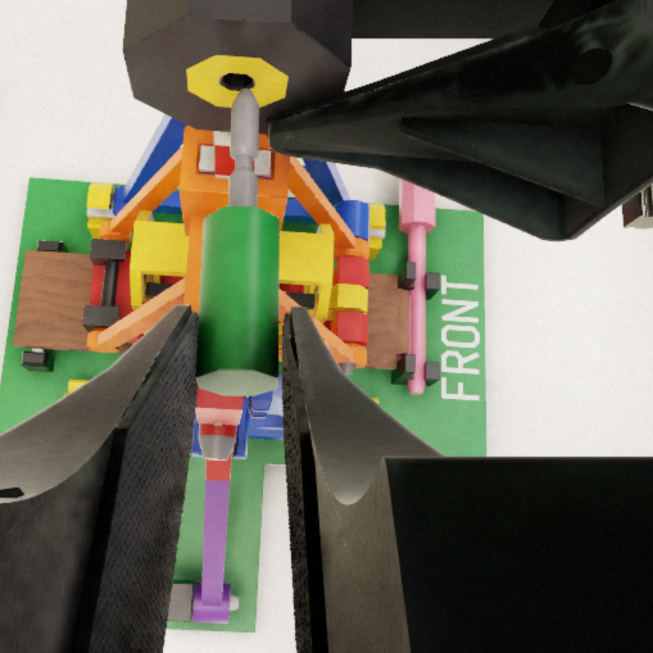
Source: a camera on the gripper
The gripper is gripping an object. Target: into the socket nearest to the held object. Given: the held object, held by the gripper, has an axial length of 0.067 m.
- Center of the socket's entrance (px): (237, 83)
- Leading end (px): (245, 92)
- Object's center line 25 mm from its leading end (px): (243, 189)
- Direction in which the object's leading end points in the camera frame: [0.00, -0.92, 0.40]
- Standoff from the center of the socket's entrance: 0.003 m
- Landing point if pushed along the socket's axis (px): (246, 78)
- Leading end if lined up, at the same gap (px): (236, 96)
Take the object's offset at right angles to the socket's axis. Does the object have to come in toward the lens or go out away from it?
out
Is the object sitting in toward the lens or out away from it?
in
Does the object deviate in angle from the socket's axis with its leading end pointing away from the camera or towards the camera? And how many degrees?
10° away
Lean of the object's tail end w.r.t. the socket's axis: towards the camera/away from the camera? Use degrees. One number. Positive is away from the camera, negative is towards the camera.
-10
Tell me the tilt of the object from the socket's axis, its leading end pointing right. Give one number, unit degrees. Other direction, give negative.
-1
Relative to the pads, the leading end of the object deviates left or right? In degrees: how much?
0°
